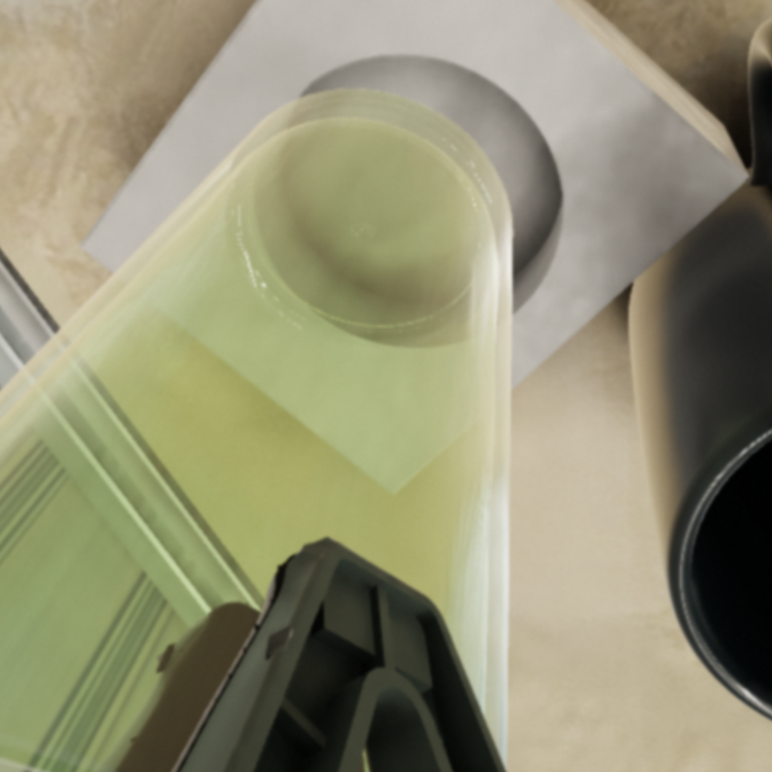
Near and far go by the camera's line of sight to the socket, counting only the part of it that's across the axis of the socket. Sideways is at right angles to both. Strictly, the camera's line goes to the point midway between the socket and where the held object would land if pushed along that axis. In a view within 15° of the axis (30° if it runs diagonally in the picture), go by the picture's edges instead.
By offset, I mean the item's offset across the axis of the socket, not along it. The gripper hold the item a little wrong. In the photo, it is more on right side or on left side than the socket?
Left side
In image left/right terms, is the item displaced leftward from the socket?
Yes
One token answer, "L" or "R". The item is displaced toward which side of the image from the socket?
L
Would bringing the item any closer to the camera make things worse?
No
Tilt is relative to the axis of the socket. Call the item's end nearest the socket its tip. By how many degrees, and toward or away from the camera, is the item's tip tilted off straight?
8.1 degrees, toward the camera.
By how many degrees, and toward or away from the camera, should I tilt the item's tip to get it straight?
8.1 degrees, away from the camera.
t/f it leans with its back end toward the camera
false
